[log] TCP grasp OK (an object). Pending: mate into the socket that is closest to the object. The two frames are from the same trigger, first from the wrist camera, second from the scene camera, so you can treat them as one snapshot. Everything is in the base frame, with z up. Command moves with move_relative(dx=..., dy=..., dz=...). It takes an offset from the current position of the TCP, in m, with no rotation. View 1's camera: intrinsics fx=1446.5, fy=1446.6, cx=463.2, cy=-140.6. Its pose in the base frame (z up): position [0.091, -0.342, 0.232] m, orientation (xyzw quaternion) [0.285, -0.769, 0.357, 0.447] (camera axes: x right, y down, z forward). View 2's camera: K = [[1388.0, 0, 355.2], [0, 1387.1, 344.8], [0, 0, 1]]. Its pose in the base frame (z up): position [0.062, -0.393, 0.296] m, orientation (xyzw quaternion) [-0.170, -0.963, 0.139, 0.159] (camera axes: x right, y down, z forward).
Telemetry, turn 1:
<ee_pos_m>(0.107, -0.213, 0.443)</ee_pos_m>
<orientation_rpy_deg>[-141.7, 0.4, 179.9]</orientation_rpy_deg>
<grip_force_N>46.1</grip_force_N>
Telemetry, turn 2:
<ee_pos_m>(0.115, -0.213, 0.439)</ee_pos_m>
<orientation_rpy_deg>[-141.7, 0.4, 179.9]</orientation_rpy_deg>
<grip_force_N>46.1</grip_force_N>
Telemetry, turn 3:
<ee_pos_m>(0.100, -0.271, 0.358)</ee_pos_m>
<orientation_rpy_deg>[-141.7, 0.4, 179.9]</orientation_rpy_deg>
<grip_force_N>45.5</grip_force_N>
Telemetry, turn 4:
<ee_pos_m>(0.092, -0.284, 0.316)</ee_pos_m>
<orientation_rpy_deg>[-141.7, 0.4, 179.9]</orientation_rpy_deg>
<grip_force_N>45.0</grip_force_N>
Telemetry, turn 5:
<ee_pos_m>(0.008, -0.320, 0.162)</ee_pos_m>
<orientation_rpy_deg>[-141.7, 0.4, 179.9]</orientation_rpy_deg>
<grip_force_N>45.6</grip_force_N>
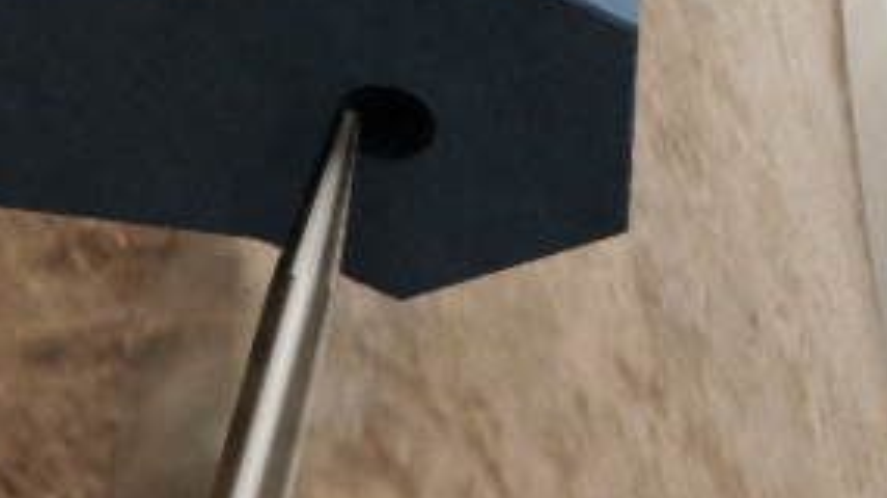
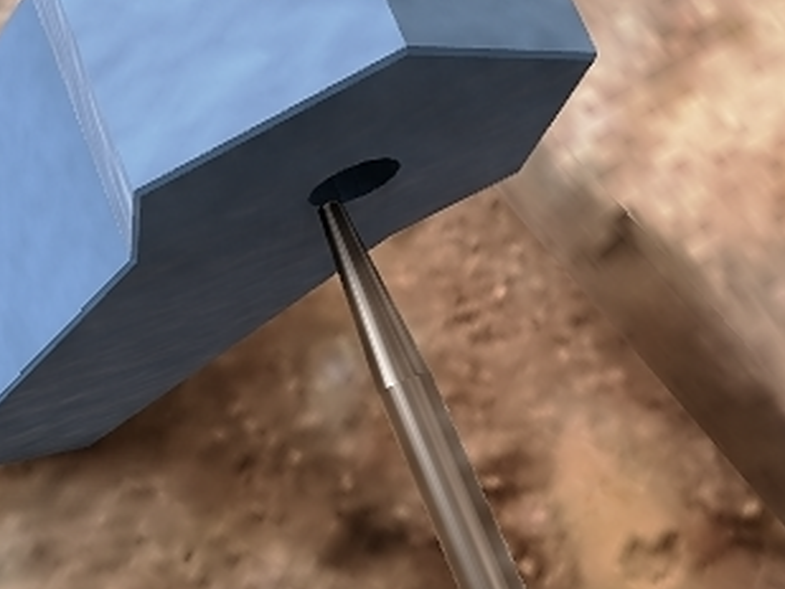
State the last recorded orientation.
[-141.7, 0.4, 179.9]
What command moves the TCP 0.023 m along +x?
move_relative(dx=0.023, dy=0.000, dz=0.000)
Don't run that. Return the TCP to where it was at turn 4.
move_relative(dx=0.084, dy=0.036, dz=0.154)
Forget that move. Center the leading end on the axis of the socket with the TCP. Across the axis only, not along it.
move_relative(dx=-0.003, dy=0.000, dz=0.003)
